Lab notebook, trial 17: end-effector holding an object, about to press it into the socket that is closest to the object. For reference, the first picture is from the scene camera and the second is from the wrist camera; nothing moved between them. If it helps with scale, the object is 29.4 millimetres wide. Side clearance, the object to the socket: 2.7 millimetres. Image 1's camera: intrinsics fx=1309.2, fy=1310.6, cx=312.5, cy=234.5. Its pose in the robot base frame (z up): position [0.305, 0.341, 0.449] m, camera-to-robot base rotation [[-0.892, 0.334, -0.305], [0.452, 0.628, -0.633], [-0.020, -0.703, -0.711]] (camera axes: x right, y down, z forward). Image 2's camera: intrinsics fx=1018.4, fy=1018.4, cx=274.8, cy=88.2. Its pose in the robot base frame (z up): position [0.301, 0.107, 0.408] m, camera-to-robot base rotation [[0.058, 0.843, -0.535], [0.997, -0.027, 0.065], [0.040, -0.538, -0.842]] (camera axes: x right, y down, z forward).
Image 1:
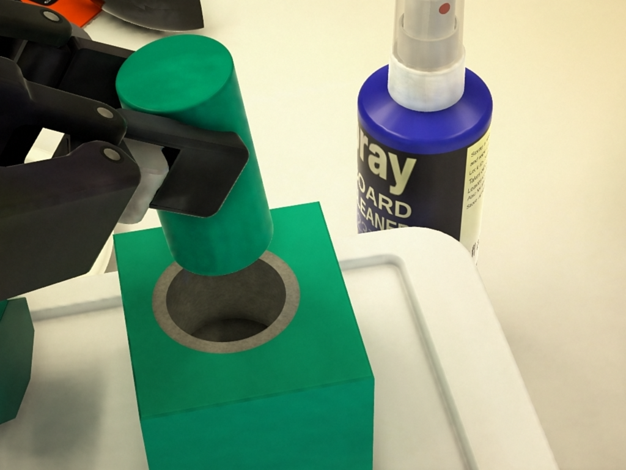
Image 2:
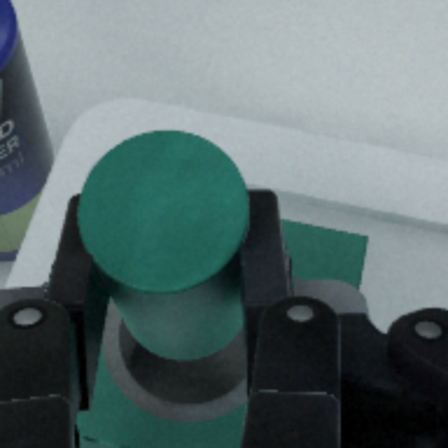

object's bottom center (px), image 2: [186, 294]
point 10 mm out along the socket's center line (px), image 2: [189, 317]
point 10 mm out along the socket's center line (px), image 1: [223, 272]
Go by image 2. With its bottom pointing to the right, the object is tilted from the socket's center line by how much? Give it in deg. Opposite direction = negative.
2
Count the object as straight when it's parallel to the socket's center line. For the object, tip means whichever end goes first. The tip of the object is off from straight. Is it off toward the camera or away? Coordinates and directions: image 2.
away
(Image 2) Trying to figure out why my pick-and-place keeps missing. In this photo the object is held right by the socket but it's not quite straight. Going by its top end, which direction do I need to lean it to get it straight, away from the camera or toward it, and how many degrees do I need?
Away from the camera, 7°
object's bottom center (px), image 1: [221, 236]
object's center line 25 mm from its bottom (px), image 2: [178, 263]
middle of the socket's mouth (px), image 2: [190, 332]
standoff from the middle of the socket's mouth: 23.8 mm
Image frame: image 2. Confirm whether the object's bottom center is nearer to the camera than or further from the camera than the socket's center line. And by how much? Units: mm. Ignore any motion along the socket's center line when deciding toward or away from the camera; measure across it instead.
0.5 mm further
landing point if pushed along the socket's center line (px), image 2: [189, 330]
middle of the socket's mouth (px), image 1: [226, 296]
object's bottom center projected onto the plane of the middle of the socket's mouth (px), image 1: [227, 294]
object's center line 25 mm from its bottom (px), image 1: [203, 172]
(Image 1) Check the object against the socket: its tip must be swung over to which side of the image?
Left
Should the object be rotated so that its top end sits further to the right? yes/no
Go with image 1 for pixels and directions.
yes
